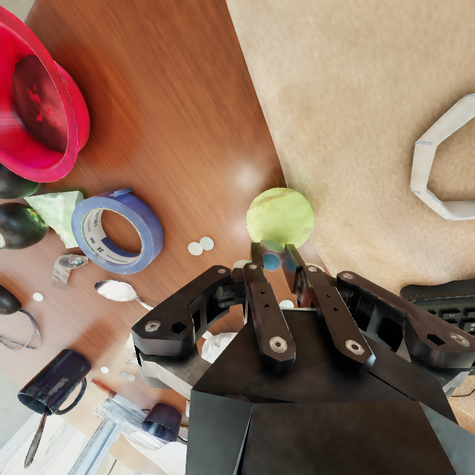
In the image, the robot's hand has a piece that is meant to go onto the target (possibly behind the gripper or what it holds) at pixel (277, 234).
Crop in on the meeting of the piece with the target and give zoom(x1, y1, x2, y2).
zoom(210, 220, 310, 320)
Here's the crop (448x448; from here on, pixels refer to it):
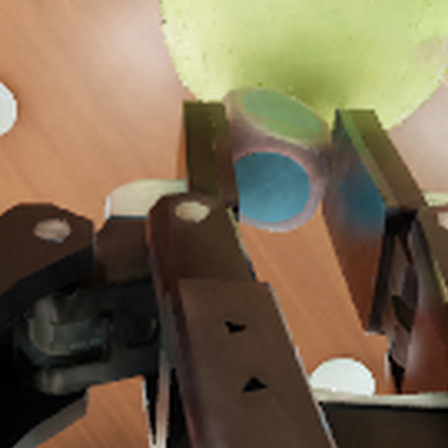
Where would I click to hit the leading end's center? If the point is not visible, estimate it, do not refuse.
[261, 130]
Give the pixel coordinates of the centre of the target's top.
[300, 64]
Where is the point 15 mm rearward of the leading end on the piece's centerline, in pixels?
[270, 169]
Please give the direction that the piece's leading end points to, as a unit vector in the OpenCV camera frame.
[0.03, -0.41, 0.91]
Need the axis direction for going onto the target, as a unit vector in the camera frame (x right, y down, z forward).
[0.22, -0.44, 0.87]
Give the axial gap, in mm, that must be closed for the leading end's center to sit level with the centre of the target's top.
5.6 mm
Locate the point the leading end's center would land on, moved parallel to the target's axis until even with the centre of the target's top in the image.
[264, 116]
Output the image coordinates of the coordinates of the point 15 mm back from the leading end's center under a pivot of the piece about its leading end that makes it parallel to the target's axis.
[253, 171]
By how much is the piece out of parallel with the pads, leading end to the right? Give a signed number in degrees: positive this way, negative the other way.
1
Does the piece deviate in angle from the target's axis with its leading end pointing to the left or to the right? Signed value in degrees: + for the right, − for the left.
-11
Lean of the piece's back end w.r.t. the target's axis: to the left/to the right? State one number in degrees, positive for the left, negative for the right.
-11
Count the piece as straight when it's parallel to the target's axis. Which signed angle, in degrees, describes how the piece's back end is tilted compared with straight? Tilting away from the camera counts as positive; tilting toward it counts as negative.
-3°
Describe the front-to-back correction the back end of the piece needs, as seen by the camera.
Leaning away from the camera
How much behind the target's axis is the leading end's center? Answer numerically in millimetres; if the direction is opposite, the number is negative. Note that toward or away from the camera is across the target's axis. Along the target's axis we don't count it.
12.6
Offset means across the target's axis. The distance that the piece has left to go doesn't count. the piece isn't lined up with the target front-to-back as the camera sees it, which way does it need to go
forward, toward the camera
